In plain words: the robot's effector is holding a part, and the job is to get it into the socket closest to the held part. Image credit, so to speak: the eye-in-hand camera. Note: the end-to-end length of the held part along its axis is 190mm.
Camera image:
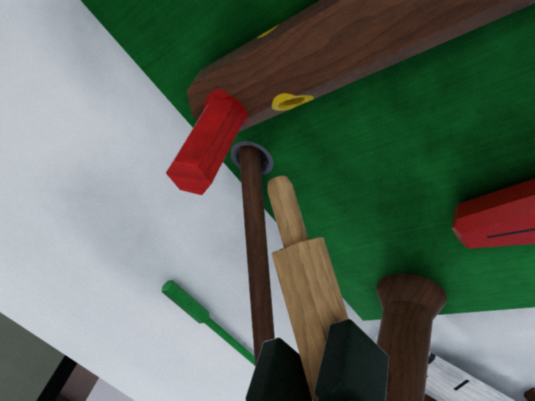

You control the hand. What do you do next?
Tilt the part's back end 4.1° left and 9.3° away from the camera, pivoting on its leading end. Move the part 10.1 mm right and 5.8 mm away from the camera. Then slide it straight in.

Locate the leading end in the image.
(277, 179)

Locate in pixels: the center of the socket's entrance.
(292, 102)

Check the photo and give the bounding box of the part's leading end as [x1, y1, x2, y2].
[266, 174, 288, 183]

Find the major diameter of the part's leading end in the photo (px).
22

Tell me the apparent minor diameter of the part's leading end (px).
6

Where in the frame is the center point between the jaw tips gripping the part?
(323, 348)

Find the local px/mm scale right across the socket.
3.1

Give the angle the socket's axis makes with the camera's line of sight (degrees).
74.6

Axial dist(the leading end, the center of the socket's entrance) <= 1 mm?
No

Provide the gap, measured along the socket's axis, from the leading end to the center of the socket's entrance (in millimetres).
24.1

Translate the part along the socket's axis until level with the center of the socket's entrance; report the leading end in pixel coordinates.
(261, 105)
